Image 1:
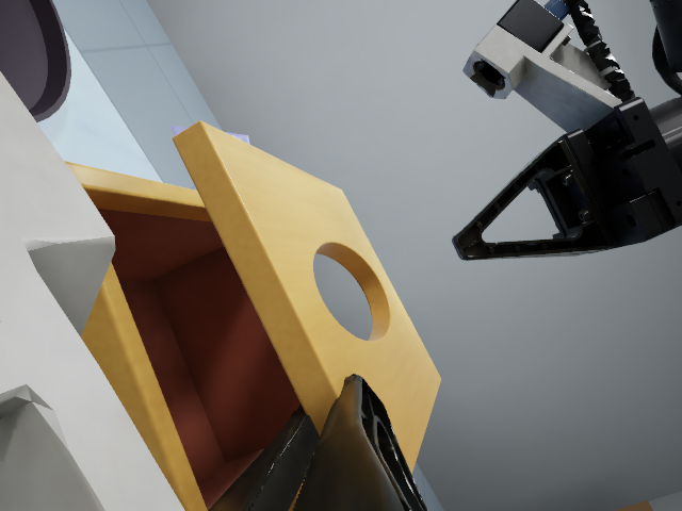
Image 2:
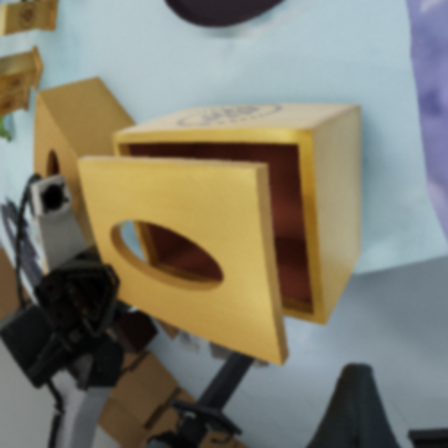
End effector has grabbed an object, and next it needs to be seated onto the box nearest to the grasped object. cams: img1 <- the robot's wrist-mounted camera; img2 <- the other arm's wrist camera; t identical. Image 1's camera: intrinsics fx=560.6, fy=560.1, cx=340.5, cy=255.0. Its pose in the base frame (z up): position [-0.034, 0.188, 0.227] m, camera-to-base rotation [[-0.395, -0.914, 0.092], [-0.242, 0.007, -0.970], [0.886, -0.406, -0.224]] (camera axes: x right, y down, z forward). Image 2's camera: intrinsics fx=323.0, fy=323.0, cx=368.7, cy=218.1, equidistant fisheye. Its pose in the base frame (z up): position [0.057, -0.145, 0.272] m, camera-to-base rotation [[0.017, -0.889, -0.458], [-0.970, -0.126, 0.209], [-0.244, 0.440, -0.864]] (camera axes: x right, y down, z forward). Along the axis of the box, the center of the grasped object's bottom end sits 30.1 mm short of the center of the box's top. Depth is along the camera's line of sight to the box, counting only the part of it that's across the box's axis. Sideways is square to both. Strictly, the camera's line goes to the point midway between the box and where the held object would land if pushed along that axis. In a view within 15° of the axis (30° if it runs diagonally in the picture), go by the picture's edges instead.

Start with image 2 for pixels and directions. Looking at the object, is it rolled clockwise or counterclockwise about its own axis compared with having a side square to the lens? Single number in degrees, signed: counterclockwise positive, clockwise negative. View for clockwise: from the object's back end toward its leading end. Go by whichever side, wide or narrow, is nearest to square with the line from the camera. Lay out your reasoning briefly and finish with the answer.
Across its leading end, its midline runs from [150, 156] to [189, 320]
Square to the camera, that would run from [125, 168] to [218, 323]
So it's rolled about 31° clockwise
Final answer: -31

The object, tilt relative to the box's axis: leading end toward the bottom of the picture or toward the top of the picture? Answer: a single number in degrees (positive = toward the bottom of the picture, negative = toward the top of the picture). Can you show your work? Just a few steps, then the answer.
Leading end at [167, 248]
10 mm back along its center line: [155, 257]
If it were straight, that would be at [155, 258]
The difference has a component of 1.1 px toward the top of the picture
At about 1.86 px/mm, that's 1.1 / 1.86 = 0.6 mm
Its back end leans asin(0.6 / 10) = 3° that way, so its leading end points toward the bottom of the picture
Final answer: 3

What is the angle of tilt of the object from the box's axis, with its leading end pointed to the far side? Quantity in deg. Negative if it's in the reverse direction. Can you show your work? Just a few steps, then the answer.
Leading end at [167, 248]
10 mm back along its center line: [155, 257]
If it were straight, that would be at [155, 258]
The difference has a component of 0.4 px to the near side
At about 0.85 px/mm, that's 0.4 / 0.85 = 0.5 mm
Its back end leans asin(0.5 / 10) = 3° that way, so its leading end points to the far side
Final answer: 3
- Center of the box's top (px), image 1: [266, 334]
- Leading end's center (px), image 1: [337, 302]
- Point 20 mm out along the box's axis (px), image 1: [313, 314]
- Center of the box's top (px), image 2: [200, 224]
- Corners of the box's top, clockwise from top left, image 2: [110, 133], [312, 128], [325, 326], [150, 274]
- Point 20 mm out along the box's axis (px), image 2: [179, 240]
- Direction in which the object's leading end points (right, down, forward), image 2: [0.24, -0.38, 0.90]
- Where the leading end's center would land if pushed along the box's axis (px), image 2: [200, 224]
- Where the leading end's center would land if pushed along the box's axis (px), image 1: [265, 334]

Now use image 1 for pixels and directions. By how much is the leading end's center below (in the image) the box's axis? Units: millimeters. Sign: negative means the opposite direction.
-0.3

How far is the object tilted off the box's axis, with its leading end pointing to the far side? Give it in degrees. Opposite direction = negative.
0

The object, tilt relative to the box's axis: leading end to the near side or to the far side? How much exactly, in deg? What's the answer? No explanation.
0°
